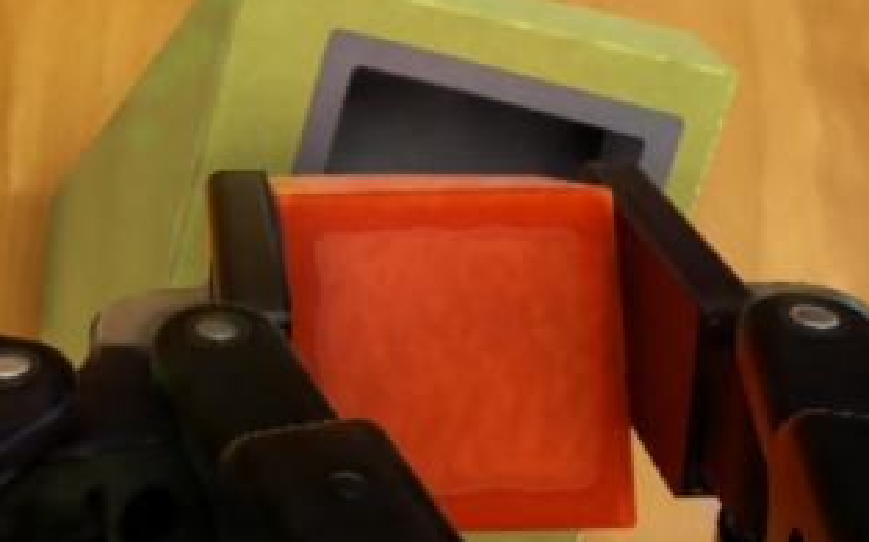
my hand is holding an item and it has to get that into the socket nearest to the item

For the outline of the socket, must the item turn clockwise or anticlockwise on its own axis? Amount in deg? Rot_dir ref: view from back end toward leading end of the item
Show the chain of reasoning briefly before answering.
Across its leading end, its midline runs from (399, 173) to (410, 471)
Matched to the socket, that would run from (436, 177) to (373, 468)
So it's rolled about 15° anticlockwise
Final answer: 15° clockwise
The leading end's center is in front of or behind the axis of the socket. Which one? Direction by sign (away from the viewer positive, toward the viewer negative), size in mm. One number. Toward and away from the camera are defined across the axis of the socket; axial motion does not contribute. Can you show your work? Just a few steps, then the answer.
Leading end at (405, 321), socket at (459, 239)
Gap along the axis ≈ 16.6 mm
Pushed straight in, it lands at (393, 267)
Its miss has a component of 11.4 px away from the viewer
Scale that way ≈ 6.7 px/mm
Offset = 11.4 / 6.7 = 1.7 mm
Final answer: 1.7
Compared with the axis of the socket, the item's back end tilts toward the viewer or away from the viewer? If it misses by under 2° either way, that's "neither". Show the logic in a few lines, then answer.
Leading end at (405, 321)
20 mm back along its center line: (438, 345)
If it were straight, that would be at (422, 399)
The difference has a component of 44.2 px toward the viewer
At about 8.04 px/mm, that's 44.2 / 8.04 = 5.5 mm
Its back end leans asin(5.5 / 20) = 16° that way, so its leading end points away from the viewer
Final answer: Toward
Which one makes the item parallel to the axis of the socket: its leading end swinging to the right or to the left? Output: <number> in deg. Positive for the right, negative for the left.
10
